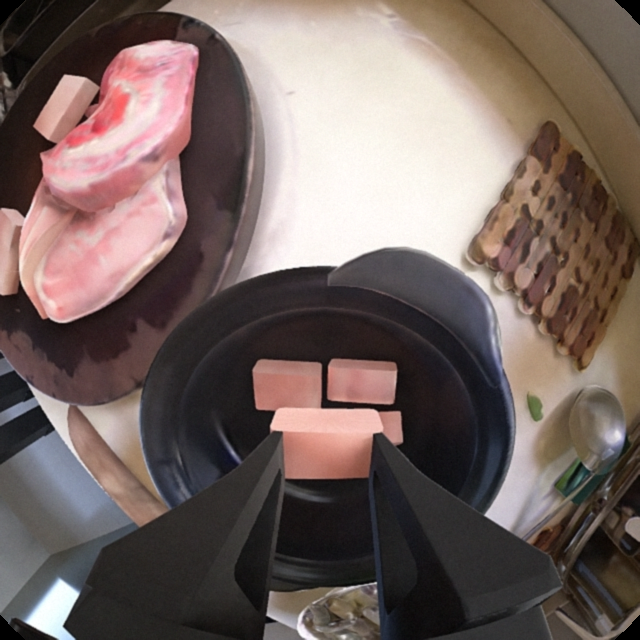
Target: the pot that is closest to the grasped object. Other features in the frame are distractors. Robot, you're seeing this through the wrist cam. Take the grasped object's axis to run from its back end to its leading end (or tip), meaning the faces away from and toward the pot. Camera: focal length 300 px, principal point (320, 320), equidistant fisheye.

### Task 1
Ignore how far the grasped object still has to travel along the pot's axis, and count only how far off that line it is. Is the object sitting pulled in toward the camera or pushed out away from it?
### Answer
Pulled in toward the camera, 28 mm.
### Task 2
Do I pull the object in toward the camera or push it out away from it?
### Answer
Push it out away from the camera, 28 mm.
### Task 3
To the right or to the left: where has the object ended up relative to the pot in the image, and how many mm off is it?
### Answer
To the right, 2 mm
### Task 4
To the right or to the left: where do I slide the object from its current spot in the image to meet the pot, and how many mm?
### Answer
To the left, 2 mm
